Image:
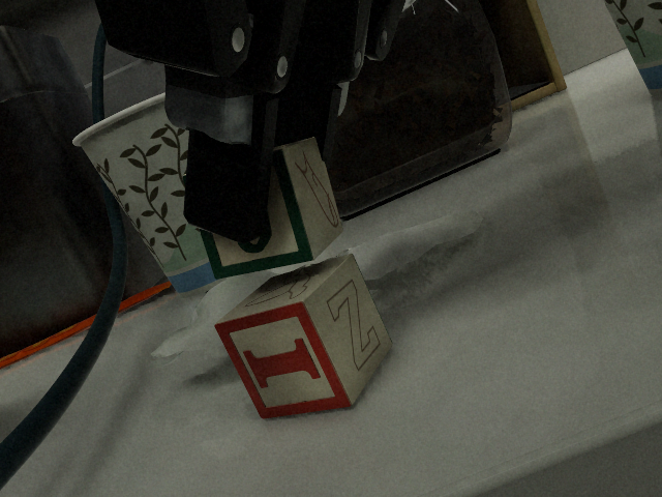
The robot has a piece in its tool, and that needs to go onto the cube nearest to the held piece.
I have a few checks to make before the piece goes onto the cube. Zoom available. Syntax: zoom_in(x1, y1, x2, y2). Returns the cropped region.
zoom_in(180, 160, 430, 410)
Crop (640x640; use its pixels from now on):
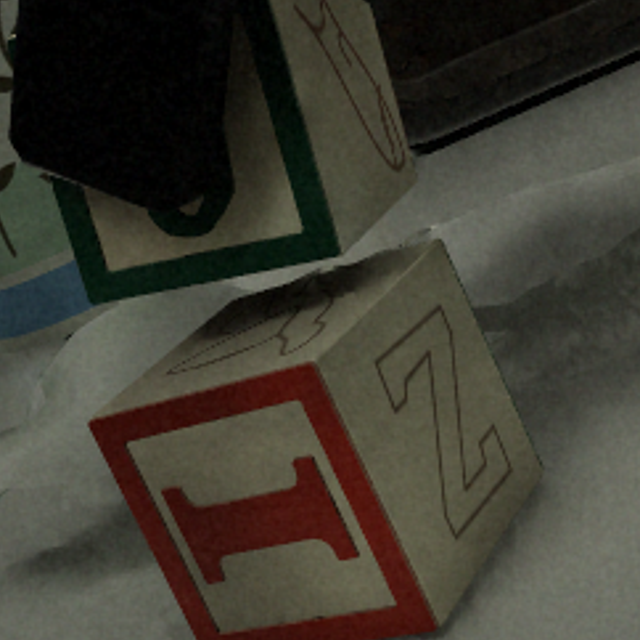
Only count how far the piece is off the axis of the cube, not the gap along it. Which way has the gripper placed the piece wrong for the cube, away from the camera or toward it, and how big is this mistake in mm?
Away from the camera, 13.3 mm.
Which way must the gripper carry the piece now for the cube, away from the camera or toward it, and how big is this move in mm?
Toward the camera, 13.3 mm.
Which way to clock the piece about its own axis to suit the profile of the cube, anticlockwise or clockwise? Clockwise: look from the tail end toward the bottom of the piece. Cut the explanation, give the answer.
clockwise
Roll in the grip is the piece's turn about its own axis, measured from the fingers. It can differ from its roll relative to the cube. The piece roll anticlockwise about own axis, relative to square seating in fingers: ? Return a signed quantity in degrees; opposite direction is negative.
10
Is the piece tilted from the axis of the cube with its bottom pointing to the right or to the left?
left
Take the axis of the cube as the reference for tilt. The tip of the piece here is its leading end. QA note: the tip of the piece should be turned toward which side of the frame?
Right
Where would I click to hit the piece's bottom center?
(263, 241)
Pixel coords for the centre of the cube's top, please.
(267, 325)
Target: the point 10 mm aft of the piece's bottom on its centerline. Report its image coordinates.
(238, 156)
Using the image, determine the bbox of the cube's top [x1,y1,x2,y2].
[81, 233, 443, 422]
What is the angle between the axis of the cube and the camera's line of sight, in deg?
77°
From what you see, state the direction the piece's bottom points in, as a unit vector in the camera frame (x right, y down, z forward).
[0.26, 0.94, 0.20]
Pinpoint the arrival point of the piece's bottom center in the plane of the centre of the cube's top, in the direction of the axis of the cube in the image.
(285, 288)
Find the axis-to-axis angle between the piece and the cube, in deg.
9°
